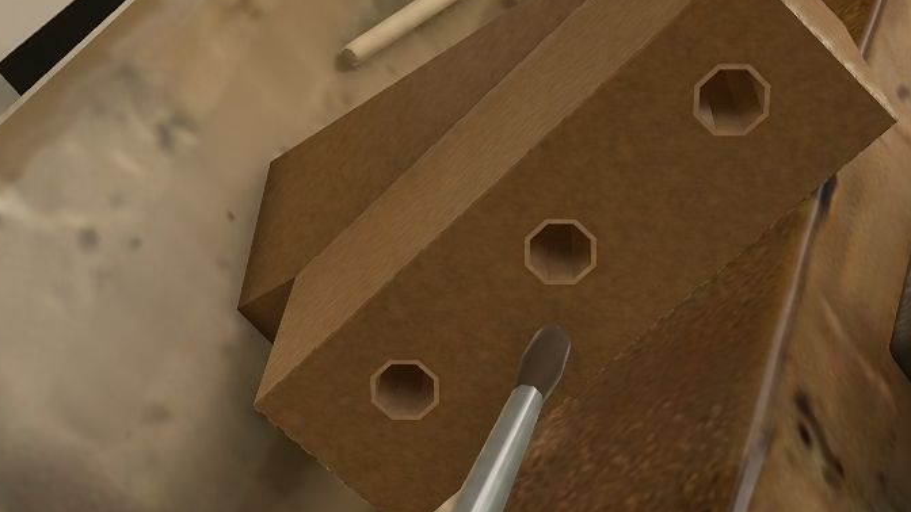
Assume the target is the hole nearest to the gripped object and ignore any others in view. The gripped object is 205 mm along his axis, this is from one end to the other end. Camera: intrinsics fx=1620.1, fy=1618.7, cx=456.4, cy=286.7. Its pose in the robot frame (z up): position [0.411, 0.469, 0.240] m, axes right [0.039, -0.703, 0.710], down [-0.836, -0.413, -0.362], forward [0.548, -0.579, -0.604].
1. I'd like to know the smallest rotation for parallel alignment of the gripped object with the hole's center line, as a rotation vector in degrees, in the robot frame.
[7, 14, 3]
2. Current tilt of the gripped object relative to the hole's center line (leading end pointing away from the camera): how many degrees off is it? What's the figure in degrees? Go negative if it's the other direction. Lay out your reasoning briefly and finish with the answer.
Leading end at [559, 326]
30 mm back along its center line: [504, 449]
If it were straight, that would be at [560, 429]
The difference has a component of 24.9 px further from the camera
At about 6.48 px/mm, that's 24.9 / 6.48 = 3.8 mm
Its rear end leans asin(3.8 / 30) = 7° that way, so its leading end points nearer to the camera
Answer: -7
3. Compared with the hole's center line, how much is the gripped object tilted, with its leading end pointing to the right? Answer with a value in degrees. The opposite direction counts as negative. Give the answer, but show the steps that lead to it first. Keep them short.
Leading end at [559, 326]
30 mm back along its center line: [504, 449]
If it were straight, that would be at [560, 429]
The difference has a component of 56.7 px to the left
At about 7.53 px/mm, that's 56.7 / 7.53 = 7.5 mm
Its rear end leans asin(7.5 / 30) = 14° that way, so its leading end points to the right
Answer: 14
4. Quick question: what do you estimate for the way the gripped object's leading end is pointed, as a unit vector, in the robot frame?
[0.89, -0.45, -0.08]
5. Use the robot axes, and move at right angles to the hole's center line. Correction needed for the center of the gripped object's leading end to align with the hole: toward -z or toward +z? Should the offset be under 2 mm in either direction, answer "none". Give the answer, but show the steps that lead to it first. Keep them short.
Move to the right ≈ 0.3 mm, along [0.02, -0.66, 0.75]
Move further from the camera ≈ -0.1 mm, along [-0.52, -0.65, -0.56]
z: 0.3 × 0.75 + -0.1 × -0.56 = 0.3 mm
Answer: none
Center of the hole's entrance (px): [560, 252]
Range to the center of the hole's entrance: 26.5 cm
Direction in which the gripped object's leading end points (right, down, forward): [0.29, -0.53, 0.79]
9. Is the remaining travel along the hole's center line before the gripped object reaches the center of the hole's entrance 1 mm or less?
No
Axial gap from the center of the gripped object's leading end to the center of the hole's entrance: 26.6 mm
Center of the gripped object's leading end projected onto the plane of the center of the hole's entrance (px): [558, 252]
